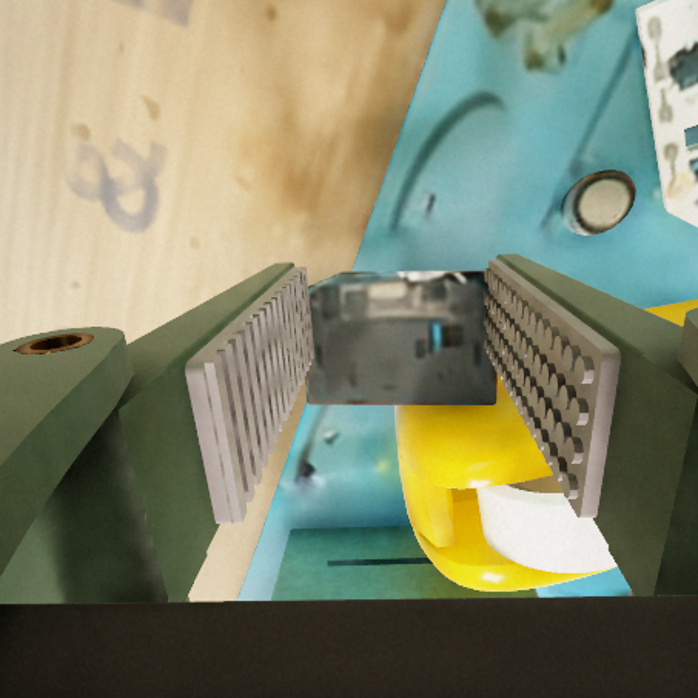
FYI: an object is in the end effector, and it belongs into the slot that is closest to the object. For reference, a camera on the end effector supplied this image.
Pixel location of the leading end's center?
(399, 404)

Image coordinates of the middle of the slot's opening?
(403, 561)

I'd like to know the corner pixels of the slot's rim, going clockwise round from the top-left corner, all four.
(327, 560), (480, 556), (482, 562), (326, 566)

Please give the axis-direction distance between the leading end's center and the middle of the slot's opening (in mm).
59

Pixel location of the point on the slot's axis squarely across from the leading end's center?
(398, 388)

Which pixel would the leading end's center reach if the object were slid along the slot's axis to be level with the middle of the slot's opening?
(404, 588)

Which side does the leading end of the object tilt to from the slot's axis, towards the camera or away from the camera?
Towards

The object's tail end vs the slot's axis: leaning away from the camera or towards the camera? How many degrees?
6° away

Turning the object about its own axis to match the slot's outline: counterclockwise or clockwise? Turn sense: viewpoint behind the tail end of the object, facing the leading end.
Counterclockwise

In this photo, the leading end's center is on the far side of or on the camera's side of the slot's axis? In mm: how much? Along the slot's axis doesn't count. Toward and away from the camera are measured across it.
12 mm to the camera's side

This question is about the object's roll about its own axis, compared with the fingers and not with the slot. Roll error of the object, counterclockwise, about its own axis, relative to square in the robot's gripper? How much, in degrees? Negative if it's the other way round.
-6
